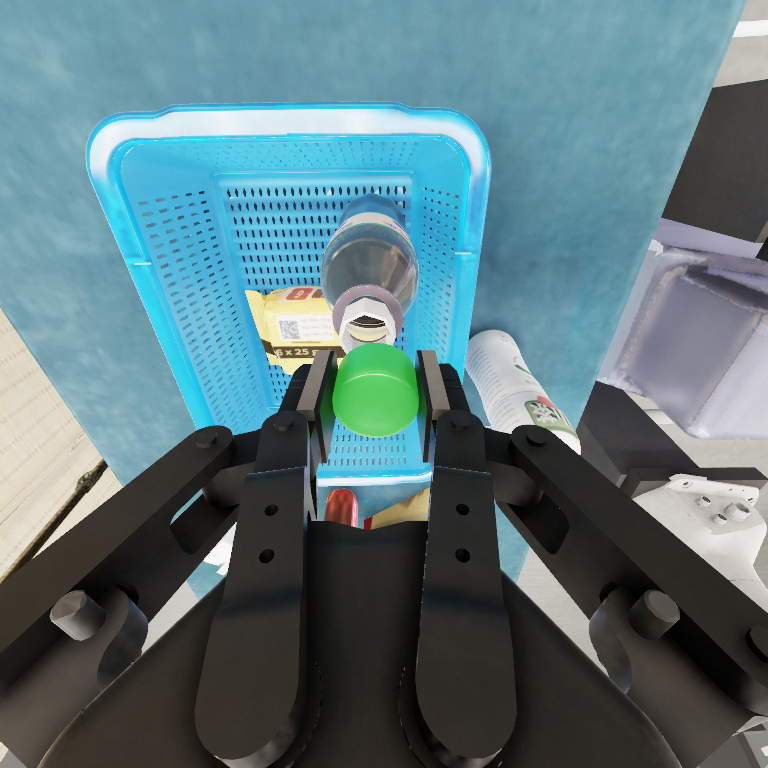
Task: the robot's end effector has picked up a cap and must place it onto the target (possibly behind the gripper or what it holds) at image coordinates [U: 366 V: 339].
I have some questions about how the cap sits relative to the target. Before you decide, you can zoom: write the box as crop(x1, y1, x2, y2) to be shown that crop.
crop(290, 270, 470, 450)
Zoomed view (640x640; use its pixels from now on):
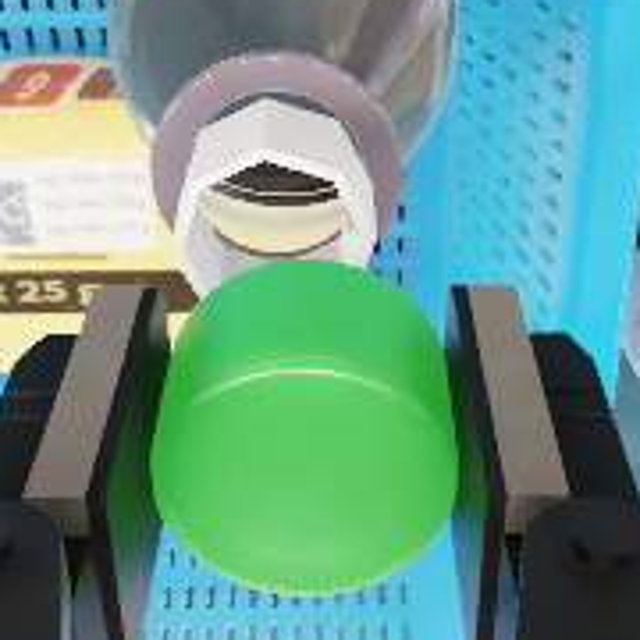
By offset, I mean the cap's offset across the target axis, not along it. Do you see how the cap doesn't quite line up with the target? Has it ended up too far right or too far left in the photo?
It's ended up too far right.
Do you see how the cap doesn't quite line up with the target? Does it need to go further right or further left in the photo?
It needs to go further left.
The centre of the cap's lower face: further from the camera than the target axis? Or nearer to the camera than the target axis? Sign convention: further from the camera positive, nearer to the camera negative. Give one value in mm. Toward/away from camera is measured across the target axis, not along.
5.2
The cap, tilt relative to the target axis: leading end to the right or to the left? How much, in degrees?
Right, 1.2°
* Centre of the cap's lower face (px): (308, 382)
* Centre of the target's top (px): (273, 245)
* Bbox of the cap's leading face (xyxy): [169, 259, 446, 490]
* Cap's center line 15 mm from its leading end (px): (305, 464)
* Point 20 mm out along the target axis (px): (268, 330)
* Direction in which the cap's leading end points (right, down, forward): [0.01, -0.57, 0.82]
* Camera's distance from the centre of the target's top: 15.5 cm
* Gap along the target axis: 22.1 mm
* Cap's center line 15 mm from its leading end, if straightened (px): (308, 464)
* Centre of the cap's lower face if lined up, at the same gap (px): (267, 340)
